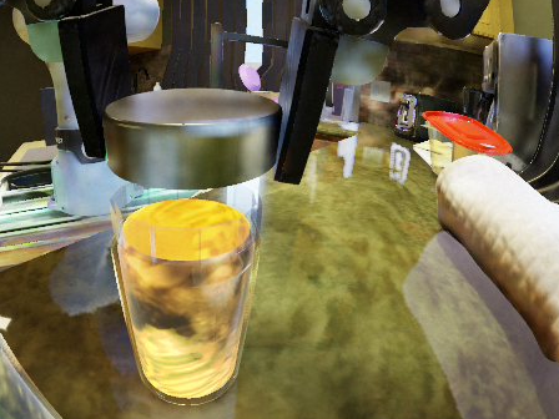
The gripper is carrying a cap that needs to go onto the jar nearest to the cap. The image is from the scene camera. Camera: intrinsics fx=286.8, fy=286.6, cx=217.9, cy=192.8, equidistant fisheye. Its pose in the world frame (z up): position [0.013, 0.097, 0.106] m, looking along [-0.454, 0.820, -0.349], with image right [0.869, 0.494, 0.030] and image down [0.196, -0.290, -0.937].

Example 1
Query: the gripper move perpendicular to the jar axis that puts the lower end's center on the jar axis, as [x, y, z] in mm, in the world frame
[1.2, -4.6, 0.0]

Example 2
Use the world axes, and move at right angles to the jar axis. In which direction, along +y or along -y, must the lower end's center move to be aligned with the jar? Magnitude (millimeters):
4.6 mm -y

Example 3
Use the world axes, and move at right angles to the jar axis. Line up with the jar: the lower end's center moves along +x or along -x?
+x

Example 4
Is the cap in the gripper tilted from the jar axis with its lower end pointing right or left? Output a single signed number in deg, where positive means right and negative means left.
1

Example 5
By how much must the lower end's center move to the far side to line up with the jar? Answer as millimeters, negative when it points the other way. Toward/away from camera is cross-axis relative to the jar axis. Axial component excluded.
-4.4

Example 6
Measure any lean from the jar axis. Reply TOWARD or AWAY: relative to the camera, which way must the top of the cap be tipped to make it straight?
AWAY

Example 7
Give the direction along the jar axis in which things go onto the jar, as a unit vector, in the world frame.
[0.00, 0.00, -1.00]

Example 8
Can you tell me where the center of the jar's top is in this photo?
(185, 193)

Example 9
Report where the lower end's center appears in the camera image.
(191, 148)

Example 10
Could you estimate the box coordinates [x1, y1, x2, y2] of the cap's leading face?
[105, 125, 278, 190]

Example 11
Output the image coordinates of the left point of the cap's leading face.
(107, 151)

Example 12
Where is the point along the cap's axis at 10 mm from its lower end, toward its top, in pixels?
(191, 111)

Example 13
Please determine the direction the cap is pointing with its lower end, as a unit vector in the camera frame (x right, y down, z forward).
[-0.02, 0.87, 0.49]

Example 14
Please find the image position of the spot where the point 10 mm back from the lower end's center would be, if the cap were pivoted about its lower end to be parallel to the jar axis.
(192, 110)

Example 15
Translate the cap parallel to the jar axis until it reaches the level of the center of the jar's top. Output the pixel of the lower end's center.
(191, 188)

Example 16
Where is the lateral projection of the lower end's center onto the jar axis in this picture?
(185, 152)

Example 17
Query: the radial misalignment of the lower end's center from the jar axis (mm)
4.7
